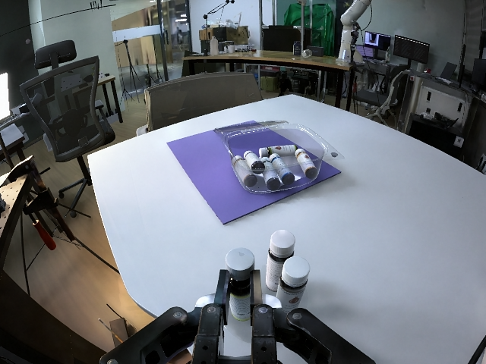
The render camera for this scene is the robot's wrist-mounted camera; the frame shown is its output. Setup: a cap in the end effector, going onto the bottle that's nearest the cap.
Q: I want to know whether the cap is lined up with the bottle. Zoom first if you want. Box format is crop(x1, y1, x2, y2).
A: crop(190, 220, 290, 320)
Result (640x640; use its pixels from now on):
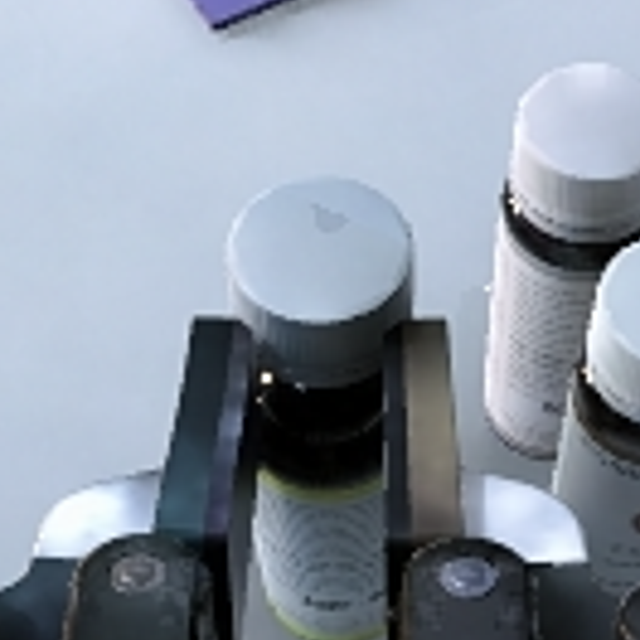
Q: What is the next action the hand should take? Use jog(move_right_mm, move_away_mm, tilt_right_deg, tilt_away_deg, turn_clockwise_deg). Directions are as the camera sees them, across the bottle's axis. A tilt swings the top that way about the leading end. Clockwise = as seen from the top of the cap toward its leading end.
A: jog(-0.2, -2.1, -1, 0, 0)
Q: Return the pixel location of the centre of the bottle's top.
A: (324, 367)
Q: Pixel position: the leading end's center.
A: (322, 312)
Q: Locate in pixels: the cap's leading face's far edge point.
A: (317, 240)
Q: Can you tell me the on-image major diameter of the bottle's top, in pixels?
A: 131 px
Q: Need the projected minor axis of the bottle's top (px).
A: 109 px
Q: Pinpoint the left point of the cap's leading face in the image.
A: (231, 316)
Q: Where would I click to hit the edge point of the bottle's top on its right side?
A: (391, 362)
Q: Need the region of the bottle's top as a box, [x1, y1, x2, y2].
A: [259, 313, 390, 423]
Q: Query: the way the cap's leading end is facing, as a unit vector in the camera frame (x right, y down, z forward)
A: [0.01, 0.81, 0.58]
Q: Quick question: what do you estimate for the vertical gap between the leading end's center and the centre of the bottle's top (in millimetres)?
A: 9.3 mm
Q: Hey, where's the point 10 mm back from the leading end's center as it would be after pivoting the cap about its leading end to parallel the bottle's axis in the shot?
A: (319, 264)
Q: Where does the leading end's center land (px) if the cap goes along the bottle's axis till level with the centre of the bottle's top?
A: (325, 352)
